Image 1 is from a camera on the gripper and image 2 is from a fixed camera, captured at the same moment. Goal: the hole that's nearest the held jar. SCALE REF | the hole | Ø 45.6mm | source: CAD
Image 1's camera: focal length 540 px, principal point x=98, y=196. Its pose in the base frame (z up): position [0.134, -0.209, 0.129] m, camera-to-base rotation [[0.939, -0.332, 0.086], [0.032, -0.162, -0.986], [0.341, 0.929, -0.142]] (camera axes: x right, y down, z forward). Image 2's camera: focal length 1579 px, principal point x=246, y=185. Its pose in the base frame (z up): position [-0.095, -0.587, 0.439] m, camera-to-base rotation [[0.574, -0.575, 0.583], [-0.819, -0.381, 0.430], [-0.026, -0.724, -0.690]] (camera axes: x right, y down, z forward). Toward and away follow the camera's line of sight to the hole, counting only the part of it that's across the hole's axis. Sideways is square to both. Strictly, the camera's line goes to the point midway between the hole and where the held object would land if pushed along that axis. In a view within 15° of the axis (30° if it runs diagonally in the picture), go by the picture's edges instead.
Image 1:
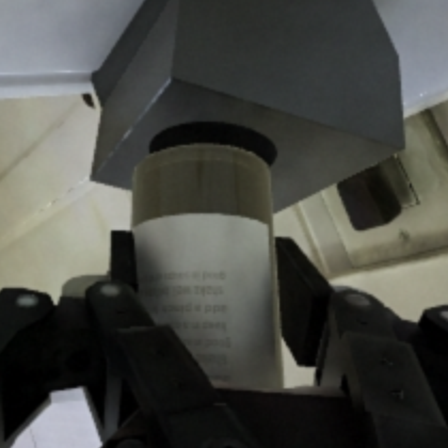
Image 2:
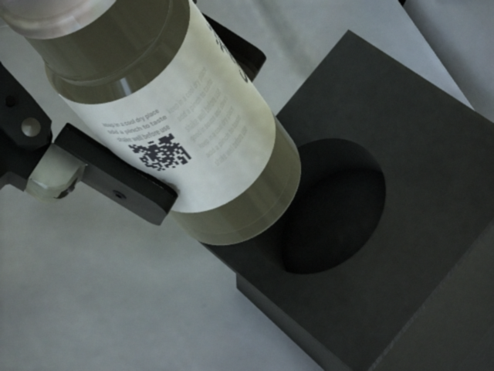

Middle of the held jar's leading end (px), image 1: x=199, y=170
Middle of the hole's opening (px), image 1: x=211, y=153
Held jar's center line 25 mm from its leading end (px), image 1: x=200, y=245
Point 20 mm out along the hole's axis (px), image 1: x=207, y=204
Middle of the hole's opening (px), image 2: x=316, y=205
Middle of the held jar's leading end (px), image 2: x=238, y=185
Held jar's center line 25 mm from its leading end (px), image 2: x=203, y=142
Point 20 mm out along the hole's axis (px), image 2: x=287, y=176
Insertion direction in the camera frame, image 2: [0.46, 0.43, 0.78]
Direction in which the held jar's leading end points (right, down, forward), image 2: [0.40, 0.50, 0.77]
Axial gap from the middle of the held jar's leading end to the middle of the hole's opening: 16.1 mm
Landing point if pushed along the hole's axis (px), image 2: x=262, y=207
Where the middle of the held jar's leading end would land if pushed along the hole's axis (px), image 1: x=203, y=127
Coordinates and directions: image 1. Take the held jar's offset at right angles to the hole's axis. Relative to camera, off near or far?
Near
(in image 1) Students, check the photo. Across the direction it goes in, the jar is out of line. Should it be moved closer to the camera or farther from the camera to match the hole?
Farther
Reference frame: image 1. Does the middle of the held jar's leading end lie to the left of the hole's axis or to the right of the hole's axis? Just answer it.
Left
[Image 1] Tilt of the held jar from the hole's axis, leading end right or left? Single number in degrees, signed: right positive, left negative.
-5.3
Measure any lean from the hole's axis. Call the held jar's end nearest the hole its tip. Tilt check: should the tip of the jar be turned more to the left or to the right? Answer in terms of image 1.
right
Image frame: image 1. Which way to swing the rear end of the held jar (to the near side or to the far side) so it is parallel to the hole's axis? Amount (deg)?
Near side, 2.1°
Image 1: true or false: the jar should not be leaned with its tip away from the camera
false
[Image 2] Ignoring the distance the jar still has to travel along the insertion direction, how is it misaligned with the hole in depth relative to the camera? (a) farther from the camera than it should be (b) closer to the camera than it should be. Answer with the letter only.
a
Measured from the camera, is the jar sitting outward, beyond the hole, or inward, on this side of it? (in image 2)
Outward
